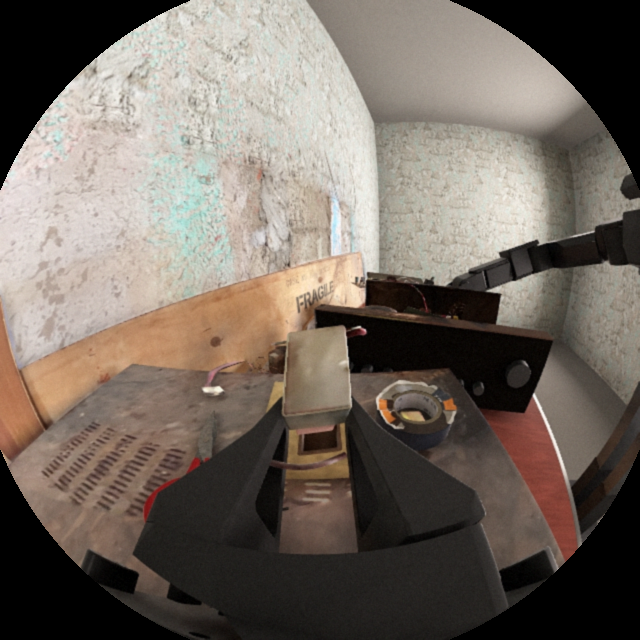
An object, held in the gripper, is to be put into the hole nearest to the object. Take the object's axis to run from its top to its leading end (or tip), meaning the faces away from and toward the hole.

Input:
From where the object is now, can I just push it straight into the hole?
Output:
No. Tilt the object's top 33.5 degrees to the far side, pivoting on its leading end. Move the object 2 mm right and 3 mm to the far side. Then guide it straight in.

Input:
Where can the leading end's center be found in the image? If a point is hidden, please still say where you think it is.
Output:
(315, 404)

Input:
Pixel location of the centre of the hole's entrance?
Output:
(319, 429)

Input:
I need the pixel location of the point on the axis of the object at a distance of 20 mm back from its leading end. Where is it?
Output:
(314, 392)

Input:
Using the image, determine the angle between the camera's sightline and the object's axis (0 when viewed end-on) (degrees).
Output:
17.7

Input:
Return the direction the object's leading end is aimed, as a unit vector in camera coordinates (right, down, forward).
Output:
[0.00, 0.62, 0.79]

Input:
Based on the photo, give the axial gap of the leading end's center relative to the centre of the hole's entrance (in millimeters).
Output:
25

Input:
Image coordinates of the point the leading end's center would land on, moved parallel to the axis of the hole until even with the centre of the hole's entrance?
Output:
(316, 432)

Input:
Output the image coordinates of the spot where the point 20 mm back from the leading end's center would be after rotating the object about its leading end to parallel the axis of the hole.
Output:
(313, 376)

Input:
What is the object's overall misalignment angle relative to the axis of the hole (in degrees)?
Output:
33.5
